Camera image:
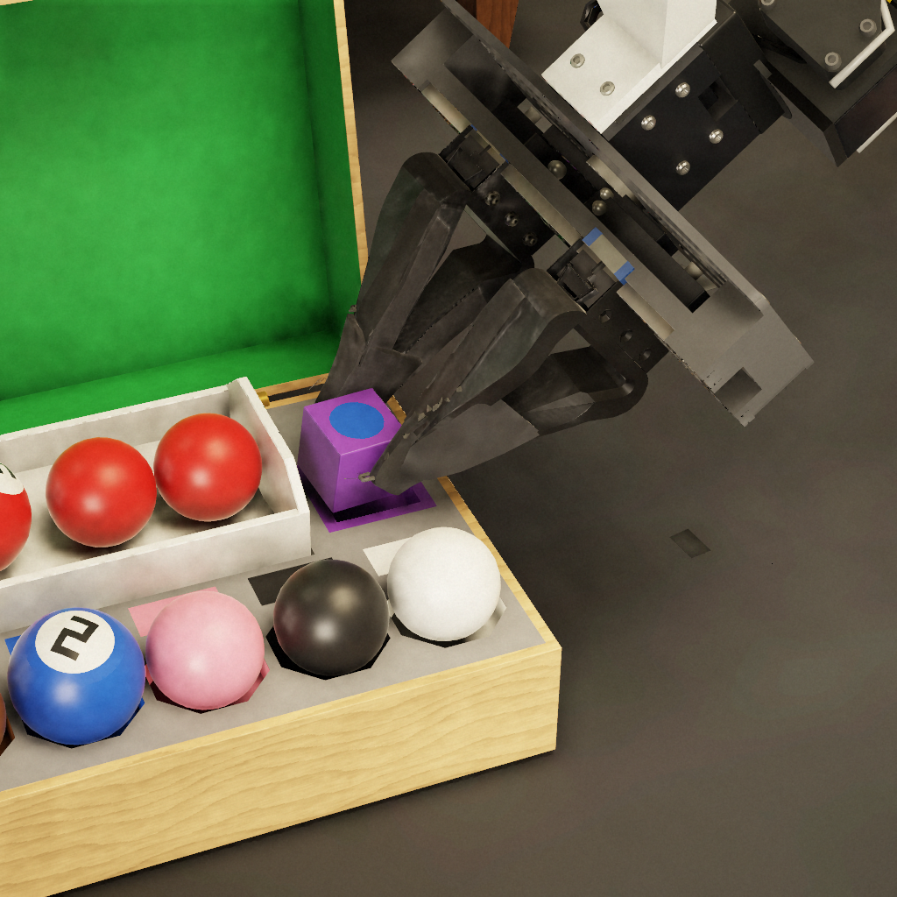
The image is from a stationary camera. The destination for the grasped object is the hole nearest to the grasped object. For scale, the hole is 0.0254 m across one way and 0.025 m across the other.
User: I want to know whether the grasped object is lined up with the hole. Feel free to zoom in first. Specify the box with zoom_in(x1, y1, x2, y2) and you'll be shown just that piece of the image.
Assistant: zoom_in(220, 350, 480, 610)
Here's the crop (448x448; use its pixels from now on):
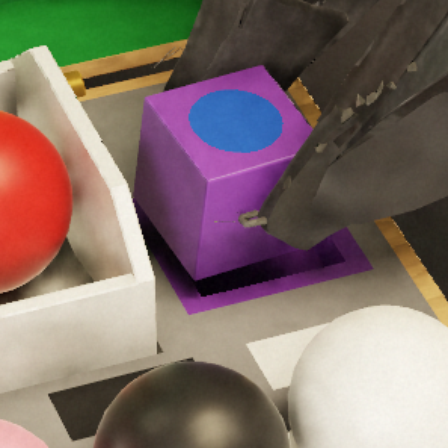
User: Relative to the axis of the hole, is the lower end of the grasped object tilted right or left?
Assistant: left
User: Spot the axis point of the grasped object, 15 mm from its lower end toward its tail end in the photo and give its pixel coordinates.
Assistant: (231, 153)
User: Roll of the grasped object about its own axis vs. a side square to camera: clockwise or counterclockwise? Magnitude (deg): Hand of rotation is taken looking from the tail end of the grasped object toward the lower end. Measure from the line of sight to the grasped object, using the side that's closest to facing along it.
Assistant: 34° counterclockwise
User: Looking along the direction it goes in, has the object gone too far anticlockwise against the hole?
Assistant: Yes
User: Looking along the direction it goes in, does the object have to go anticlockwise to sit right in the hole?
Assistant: No
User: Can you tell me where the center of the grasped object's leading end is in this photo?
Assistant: (221, 222)
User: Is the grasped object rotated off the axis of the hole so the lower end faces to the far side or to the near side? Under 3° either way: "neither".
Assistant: far side
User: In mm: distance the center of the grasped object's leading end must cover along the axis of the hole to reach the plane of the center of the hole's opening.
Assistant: 5 mm
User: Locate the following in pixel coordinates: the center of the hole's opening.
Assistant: (247, 234)
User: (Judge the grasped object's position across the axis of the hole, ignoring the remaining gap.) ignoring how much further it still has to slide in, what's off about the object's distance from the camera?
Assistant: it's too close
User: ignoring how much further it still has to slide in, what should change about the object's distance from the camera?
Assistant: make it farther
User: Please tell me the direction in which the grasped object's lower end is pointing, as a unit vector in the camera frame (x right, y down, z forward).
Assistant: [-0.13, 0.74, 0.66]
